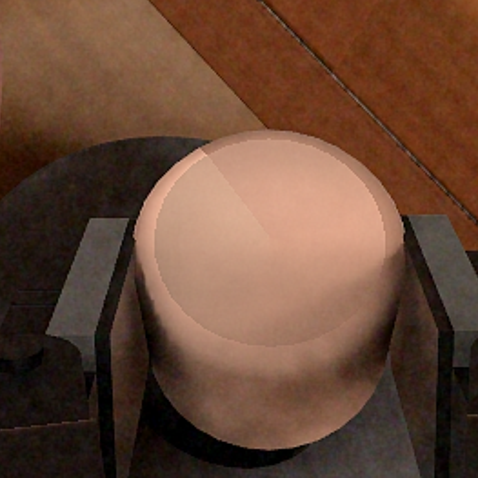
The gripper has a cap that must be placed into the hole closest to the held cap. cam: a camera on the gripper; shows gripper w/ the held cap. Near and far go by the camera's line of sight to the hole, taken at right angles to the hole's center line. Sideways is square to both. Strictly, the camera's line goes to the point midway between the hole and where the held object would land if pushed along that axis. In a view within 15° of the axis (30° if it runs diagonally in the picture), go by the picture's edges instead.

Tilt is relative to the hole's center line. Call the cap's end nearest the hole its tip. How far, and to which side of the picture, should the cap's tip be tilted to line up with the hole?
13° to the left
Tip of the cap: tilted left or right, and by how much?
Right by 13°
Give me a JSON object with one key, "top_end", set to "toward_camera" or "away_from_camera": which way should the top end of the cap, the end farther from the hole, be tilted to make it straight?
{"top_end": "away_from_camera"}
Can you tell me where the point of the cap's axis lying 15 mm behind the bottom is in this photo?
[268, 282]
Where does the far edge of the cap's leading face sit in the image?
[322, 233]
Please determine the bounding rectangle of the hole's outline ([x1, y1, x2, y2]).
[111, 252, 337, 467]
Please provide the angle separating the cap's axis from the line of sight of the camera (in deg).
23
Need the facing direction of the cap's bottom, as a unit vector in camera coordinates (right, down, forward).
[0.01, 0.57, 0.82]
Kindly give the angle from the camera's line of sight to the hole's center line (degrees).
36
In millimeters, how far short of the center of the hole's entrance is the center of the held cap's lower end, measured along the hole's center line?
8 mm
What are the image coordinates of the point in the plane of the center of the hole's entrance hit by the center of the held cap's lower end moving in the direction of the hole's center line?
[247, 358]
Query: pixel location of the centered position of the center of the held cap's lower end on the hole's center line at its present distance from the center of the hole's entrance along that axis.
[247, 323]
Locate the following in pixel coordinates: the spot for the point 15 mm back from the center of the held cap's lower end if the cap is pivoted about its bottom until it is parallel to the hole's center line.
[308, 270]
